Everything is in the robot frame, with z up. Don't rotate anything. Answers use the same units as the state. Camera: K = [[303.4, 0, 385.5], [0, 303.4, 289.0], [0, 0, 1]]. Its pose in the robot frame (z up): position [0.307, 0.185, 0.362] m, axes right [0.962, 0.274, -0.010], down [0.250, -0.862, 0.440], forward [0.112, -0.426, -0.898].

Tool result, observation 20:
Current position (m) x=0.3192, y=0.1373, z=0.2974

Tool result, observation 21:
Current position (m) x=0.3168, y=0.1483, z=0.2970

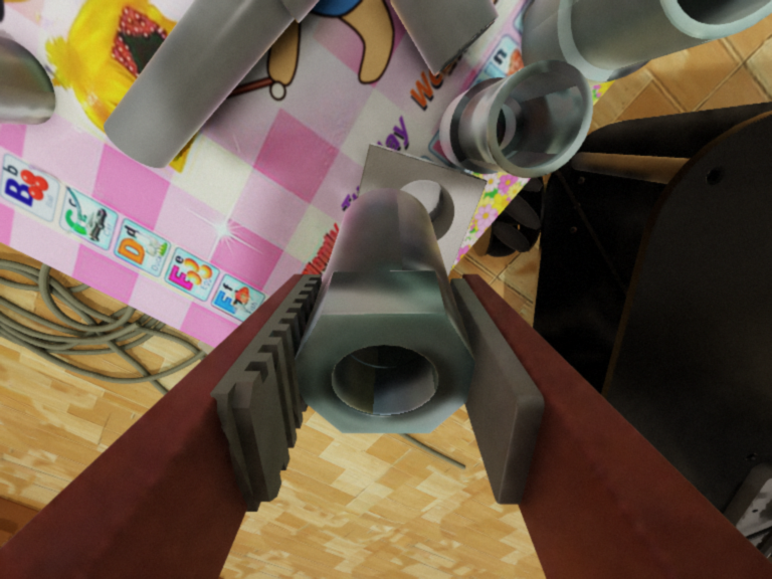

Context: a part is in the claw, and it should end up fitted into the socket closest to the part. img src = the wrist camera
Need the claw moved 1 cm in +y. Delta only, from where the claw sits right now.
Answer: x=0.0000, y=0.0100, z=0.0000

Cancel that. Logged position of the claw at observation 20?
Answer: x=0.3192, y=0.1373, z=0.2974

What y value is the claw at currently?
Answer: 0.1483

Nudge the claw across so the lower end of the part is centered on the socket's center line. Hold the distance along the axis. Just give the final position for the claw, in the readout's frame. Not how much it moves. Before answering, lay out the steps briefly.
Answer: Now at x=0.3168, y=0.1483, z=0.2970
Move by x=0.0193, y=-0.0006, z=0.0000
x: 0.3168 + 0.0193 = 0.3361
y: 0.1483 - 0.0006 = 0.1477
z: 0.2970 + 0.0000 = 0.2970
=> x=0.3361, y=0.1477, z=0.2970
